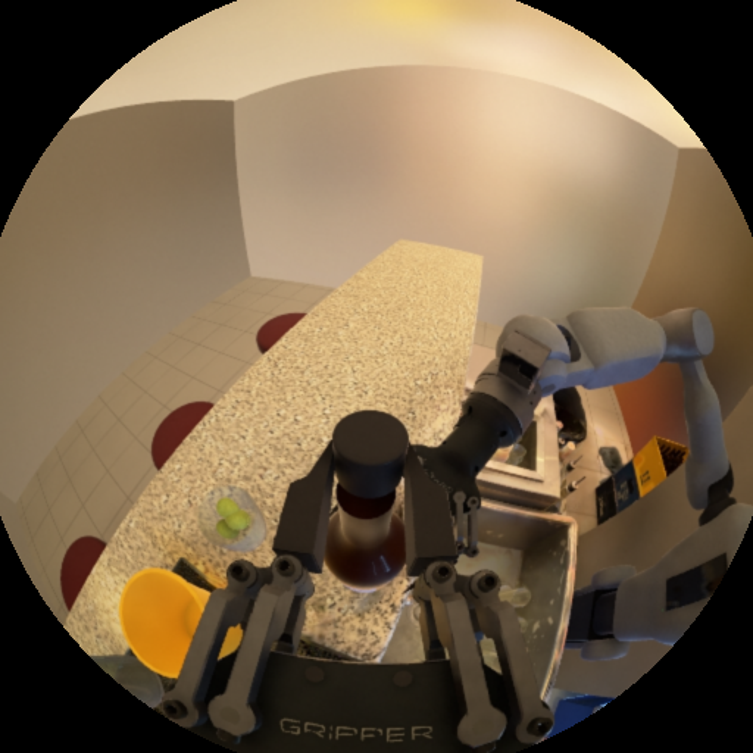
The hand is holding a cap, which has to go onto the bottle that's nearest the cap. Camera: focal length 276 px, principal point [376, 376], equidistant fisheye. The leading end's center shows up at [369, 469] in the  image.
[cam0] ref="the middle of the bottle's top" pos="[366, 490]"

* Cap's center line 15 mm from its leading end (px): [370, 448]
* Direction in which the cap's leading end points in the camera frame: [-0.04, 0.83, 0.56]
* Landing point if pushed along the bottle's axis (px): [369, 474]
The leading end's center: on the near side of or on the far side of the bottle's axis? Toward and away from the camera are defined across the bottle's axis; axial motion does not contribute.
Far side
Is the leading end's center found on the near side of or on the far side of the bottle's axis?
Far side
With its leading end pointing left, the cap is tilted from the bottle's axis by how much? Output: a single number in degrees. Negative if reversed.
+0.1
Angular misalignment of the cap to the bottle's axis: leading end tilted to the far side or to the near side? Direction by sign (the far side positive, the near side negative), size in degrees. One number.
-8.8
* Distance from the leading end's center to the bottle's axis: 8.3 mm
